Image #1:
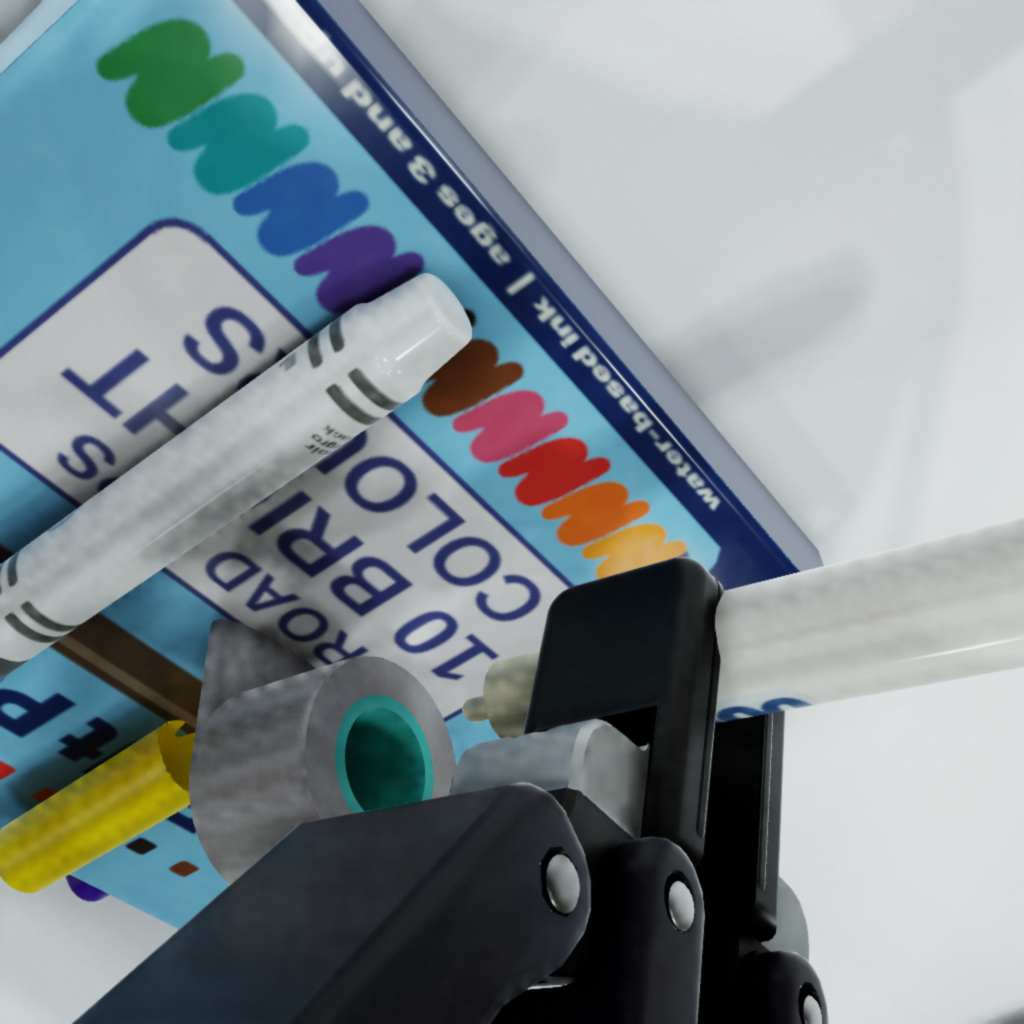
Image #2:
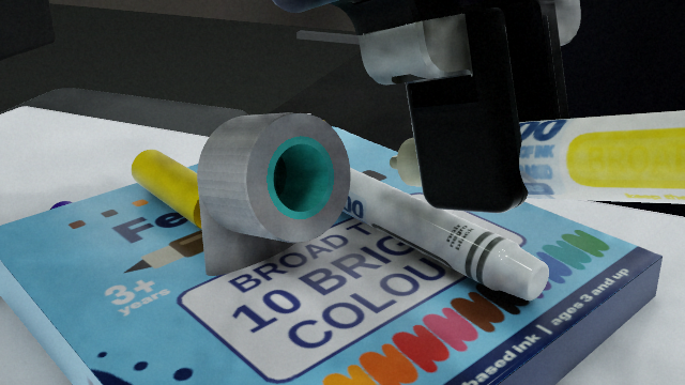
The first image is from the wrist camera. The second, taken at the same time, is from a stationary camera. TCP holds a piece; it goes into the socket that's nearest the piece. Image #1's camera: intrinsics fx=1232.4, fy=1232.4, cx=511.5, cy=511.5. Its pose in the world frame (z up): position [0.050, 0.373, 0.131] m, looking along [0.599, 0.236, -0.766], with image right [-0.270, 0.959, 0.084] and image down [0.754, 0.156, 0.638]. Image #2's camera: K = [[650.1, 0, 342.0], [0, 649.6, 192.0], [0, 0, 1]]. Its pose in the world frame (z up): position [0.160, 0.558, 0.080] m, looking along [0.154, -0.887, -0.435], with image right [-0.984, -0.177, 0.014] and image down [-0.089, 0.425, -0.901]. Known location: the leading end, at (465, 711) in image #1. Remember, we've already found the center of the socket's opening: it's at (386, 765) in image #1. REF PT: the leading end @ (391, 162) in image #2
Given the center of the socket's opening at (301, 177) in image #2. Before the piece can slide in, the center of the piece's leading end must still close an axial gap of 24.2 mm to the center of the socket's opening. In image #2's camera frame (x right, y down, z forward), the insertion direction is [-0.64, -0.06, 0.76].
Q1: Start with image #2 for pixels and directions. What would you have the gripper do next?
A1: Shift the piece 4.9 mm down in the image and 9.1 mm toward the camera. Then push it straight in.
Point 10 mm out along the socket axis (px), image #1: (436, 753)
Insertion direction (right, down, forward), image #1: [-0.79, 0.29, 0.54]
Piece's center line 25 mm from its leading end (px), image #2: (471, 161)
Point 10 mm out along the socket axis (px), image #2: (325, 179)
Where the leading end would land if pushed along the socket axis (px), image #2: (329, 160)
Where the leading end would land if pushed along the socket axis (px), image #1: (338, 745)

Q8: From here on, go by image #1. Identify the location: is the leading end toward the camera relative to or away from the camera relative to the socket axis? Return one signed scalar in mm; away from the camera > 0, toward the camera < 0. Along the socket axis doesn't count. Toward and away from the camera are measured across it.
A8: -9.3

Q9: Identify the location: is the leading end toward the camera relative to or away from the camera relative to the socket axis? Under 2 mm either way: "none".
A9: Toward
